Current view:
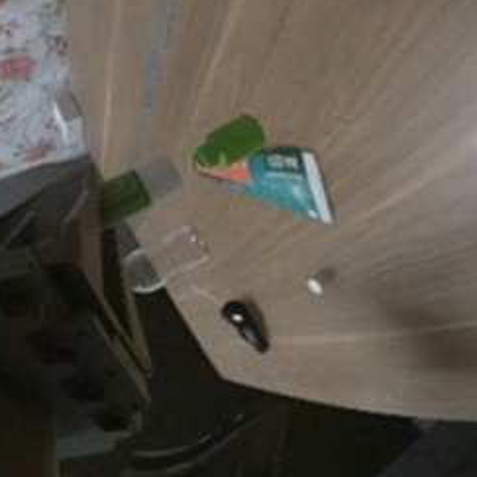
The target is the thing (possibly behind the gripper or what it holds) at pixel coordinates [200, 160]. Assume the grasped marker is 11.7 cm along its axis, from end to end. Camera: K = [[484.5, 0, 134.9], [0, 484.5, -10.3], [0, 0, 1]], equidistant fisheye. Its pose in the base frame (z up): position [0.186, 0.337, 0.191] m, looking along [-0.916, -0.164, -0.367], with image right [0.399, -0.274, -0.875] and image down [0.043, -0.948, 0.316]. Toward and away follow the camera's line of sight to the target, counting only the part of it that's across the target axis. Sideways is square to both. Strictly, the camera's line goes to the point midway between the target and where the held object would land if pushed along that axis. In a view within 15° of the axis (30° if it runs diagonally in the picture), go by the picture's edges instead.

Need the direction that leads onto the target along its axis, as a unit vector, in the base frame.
[0.00, 0.00, -1.00]
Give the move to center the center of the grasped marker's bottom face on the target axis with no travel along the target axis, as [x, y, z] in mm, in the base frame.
[0.2, -0.7, 0.0]
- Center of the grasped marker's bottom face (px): (174, 172)
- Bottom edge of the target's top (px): (206, 171)
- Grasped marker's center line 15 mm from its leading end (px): (140, 188)
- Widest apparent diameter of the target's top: 26 px
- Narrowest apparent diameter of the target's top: 9 px
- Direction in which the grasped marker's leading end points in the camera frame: [0.89, -0.36, 0.27]
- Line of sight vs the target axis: 70°
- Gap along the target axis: 12.4 mm
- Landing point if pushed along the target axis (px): (200, 158)
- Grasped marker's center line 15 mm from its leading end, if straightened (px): (141, 188)
